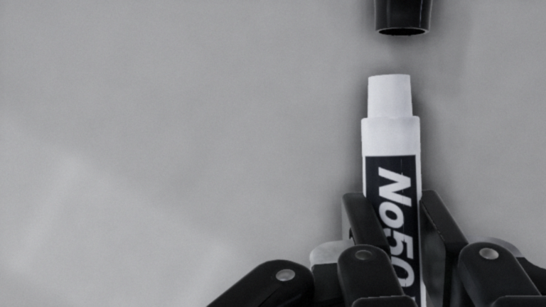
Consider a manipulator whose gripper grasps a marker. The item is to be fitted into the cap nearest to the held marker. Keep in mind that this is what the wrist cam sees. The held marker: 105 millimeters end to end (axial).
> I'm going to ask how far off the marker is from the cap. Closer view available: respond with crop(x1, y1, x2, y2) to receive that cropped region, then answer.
crop(310, 0, 540, 230)
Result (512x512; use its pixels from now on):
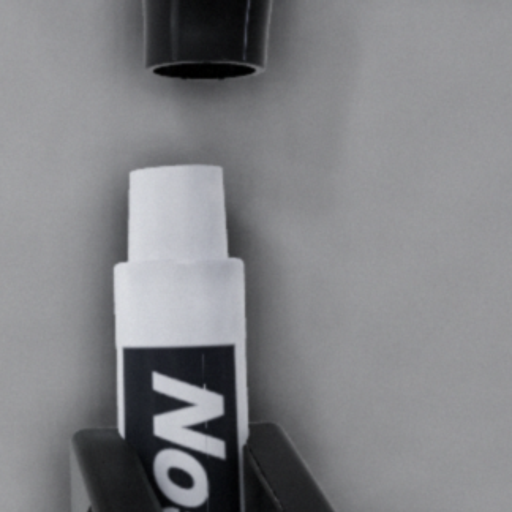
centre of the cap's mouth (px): (203, 71)
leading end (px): (175, 170)
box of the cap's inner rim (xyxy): [152, 62, 256, 79]
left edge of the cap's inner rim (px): (152, 71)
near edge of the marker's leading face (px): (175, 165)
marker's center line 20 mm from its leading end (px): (179, 321)
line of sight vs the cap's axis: 81°
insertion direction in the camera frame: [0.03, -1.00, -0.05]
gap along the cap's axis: 13.1 mm
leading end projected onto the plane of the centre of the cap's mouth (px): (179, 71)
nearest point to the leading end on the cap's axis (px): (199, 171)
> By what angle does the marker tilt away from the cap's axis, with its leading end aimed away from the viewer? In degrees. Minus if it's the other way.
1
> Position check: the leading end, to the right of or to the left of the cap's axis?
left
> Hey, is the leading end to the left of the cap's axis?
yes
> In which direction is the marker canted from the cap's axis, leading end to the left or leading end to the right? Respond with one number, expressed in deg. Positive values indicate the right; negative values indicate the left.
-4
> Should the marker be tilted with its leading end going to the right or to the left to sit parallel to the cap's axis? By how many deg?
4° right
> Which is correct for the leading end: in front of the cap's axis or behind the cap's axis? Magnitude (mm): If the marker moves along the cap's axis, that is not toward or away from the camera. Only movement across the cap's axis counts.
0.1 mm behind
